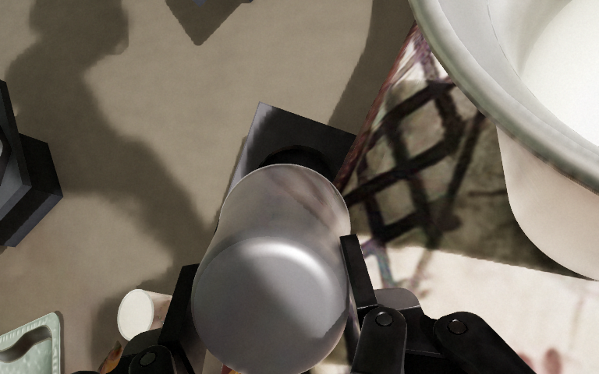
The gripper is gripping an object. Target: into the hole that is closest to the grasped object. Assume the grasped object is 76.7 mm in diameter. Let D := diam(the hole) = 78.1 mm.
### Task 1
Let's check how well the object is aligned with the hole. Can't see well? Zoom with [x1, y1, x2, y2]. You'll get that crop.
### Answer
[160, 90, 410, 340]
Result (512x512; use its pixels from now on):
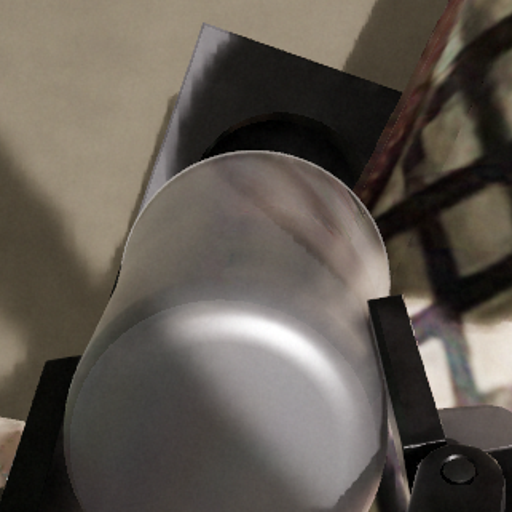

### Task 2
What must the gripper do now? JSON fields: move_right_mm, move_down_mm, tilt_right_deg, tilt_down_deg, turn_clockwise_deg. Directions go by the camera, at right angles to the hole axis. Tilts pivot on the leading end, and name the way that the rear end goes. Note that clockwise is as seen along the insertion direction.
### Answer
{"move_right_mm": 16.1, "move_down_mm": -22.3, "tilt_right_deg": 5, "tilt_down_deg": -8, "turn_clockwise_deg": 0}
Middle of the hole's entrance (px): [280, 205]
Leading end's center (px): [255, 284]
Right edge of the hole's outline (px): [372, 205]
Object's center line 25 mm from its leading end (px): [250, 308]
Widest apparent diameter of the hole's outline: 185 px
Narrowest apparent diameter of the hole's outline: 183 px
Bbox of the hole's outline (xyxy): [188, 112, 372, 297]
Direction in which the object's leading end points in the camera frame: [0.01, -0.14, 0.99]

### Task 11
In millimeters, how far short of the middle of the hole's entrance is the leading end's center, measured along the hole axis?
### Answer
Hard to tell from nearly end-on: about 104 to 140 mm. A look from the side would settle it.
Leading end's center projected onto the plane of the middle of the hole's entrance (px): [242, 258]
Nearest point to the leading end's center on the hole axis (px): [311, 206]
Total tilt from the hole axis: 10 deg
